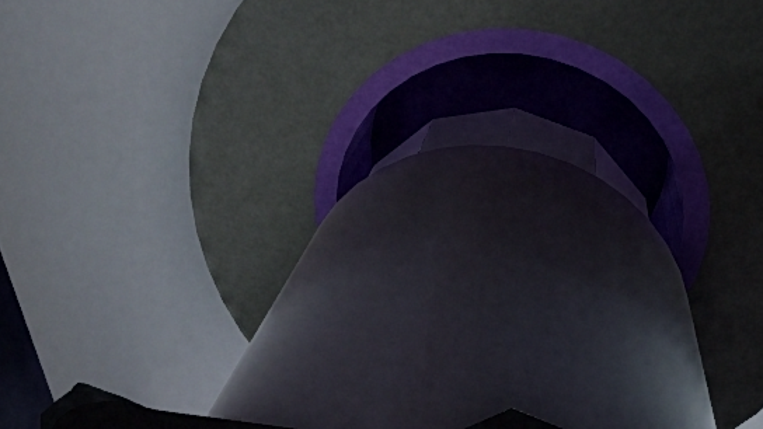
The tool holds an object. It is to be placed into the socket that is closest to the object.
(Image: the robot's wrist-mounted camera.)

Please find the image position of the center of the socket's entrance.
x=503, y=218

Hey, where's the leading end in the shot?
x=498, y=250

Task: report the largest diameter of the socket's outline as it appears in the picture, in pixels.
348 px

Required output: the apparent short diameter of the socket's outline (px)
307 px

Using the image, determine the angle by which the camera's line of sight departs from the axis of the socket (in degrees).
25 deg

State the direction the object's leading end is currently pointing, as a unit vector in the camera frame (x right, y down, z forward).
[0.21, -0.38, 0.90]

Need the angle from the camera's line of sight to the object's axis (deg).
28 deg

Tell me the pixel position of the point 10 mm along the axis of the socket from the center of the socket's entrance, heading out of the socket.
x=499, y=239

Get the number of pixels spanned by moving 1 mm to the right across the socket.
4.8

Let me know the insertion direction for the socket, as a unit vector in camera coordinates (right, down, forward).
[0.21, -0.38, 0.90]

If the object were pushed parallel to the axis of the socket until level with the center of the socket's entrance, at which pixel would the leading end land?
x=499, y=243

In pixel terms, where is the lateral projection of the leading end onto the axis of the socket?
x=502, y=224

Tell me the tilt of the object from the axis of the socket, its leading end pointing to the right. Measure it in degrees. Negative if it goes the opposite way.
0

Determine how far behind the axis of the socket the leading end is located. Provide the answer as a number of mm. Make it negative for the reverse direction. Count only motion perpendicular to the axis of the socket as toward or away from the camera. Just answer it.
6.1
